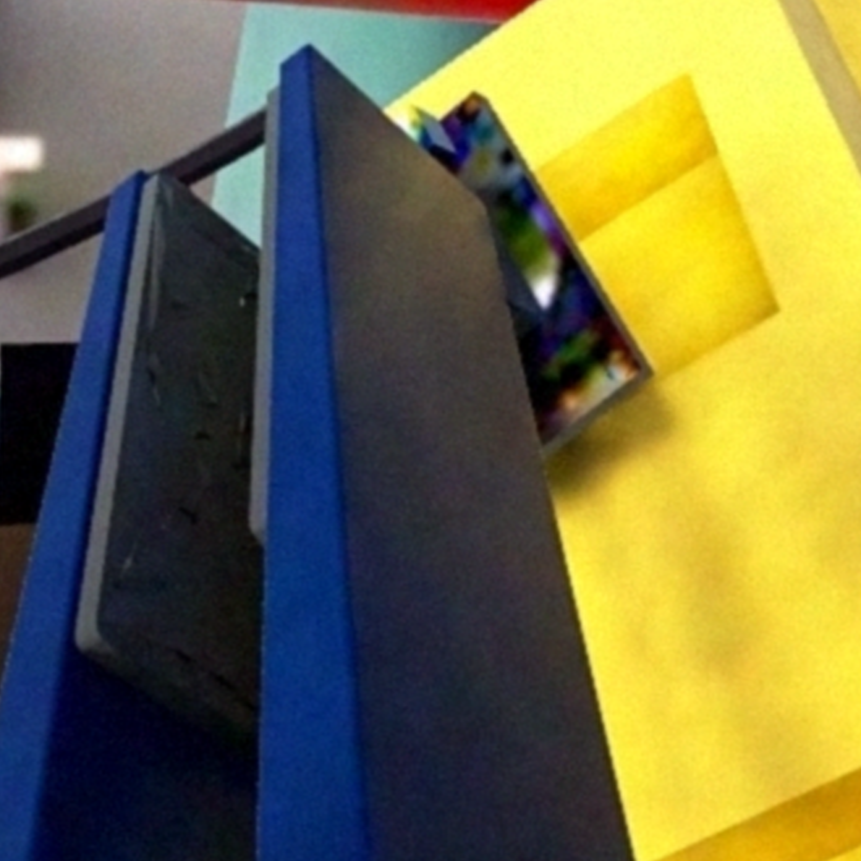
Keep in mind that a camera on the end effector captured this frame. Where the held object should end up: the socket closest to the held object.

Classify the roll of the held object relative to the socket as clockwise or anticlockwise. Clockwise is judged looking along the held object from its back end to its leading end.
anticlockwise
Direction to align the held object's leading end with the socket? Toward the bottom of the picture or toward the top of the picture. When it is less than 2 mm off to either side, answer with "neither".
up
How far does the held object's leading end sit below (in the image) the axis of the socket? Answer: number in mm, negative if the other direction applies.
17
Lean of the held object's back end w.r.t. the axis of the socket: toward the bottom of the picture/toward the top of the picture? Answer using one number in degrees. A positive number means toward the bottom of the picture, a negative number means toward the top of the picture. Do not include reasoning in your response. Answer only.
8
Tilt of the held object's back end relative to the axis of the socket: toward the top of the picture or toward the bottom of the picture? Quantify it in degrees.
8 deg down
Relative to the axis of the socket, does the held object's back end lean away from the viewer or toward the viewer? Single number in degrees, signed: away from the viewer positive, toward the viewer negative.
-17
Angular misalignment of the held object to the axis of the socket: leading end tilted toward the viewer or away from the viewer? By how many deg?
17 deg away
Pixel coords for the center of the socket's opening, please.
[597, 261]
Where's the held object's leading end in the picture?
[435, 332]
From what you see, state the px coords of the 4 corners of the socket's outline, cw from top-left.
[453, 222], [687, 67], [780, 311], [497, 476]
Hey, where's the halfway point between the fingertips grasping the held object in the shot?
[303, 204]
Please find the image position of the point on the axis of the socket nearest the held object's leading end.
[507, 191]
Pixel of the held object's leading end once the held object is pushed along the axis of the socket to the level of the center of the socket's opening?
[532, 395]
